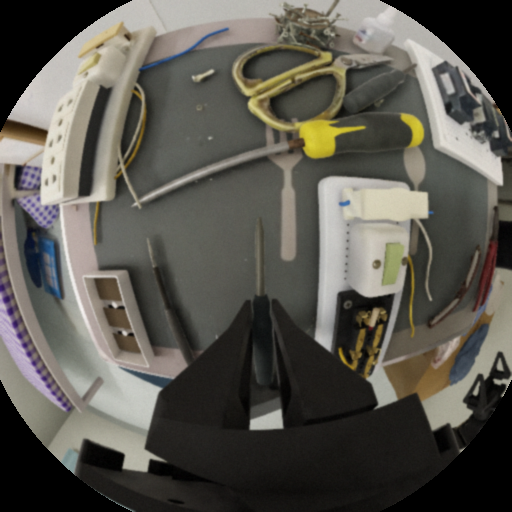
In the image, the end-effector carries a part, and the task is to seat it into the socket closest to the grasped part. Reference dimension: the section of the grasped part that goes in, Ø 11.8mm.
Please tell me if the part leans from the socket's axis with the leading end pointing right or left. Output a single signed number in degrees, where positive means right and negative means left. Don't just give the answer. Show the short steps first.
Leading end at (265, 382)
50 mm back along its center line: (262, 318)
If it were straight, that would be at (262, 324)
The difference has a component of 0.5 px left
At about 1.8 px/mm, that's 0.5 / 1.8 = 0.3 mm
Its tail end leans asin(0.3 / 50) = 0° that way
Answer: 0
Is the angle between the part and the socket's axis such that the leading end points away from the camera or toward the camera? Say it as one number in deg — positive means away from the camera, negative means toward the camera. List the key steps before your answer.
If it were straight, the part would be seen about 39° from end-on
It's seen about 47° from end-on
Its tail end leans 47 - 39 = 8° away from the camera, so its leading end points toward the camera
Answer: -8
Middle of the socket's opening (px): (275, 382)
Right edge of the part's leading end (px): (272, 382)
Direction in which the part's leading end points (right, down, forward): [0.05, 0.99, 0.10]
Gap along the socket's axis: 0.8 mm
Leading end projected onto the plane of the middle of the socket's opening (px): (265, 382)
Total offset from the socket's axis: 7.0 mm
